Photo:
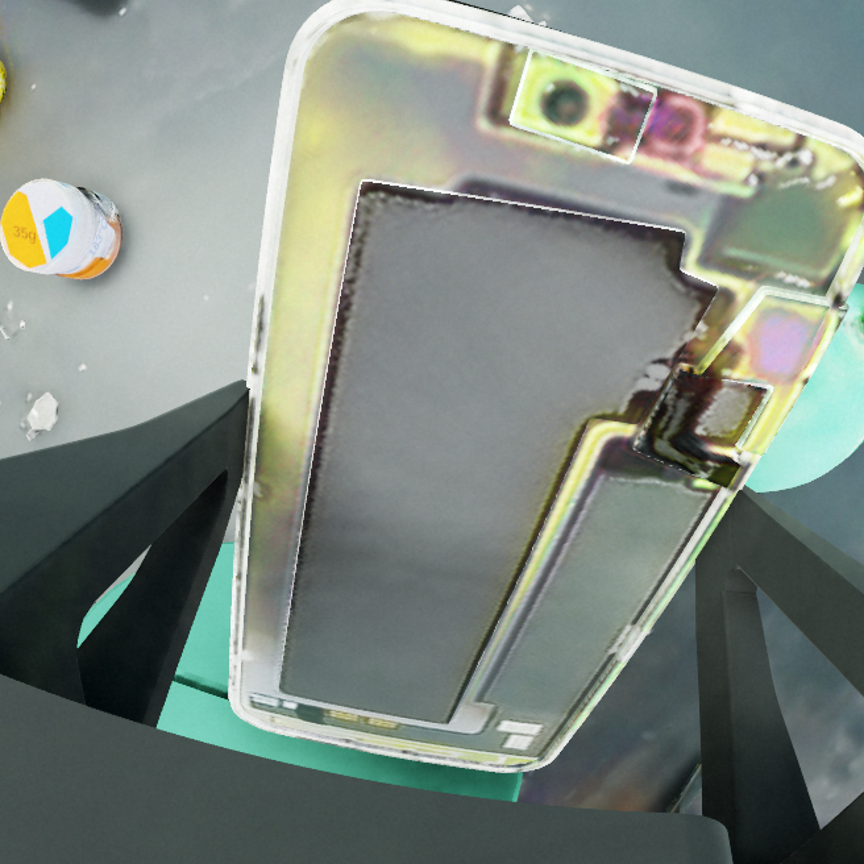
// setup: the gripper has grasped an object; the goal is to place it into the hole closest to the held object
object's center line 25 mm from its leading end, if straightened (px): (402, 700)
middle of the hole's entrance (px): (289, 712)
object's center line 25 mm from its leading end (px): (403, 707)
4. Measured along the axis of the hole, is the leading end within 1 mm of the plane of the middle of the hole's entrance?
no
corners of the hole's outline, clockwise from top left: (148, 657), (440, 744), (437, 758), (142, 669)
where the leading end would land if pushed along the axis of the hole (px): (378, 765)
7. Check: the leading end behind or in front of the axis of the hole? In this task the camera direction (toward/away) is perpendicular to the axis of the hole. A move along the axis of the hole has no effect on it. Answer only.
in front
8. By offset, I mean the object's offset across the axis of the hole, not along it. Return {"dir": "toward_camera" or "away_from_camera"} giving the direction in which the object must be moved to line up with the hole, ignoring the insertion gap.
{"dir": "away_from_camera"}
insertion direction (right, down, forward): [-0.22, 0.87, 0.44]
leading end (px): (383, 751)
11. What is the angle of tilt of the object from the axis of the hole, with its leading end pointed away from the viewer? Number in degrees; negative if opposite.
3
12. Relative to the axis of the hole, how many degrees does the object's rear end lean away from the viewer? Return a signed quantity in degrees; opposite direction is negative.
-3
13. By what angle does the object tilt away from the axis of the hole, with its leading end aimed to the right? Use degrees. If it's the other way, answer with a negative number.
-1
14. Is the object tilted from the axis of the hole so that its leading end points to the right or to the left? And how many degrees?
left, 1°
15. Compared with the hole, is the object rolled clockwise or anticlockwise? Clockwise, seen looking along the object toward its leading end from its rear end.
anticlockwise
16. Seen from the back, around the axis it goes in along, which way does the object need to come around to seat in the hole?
Clockwise
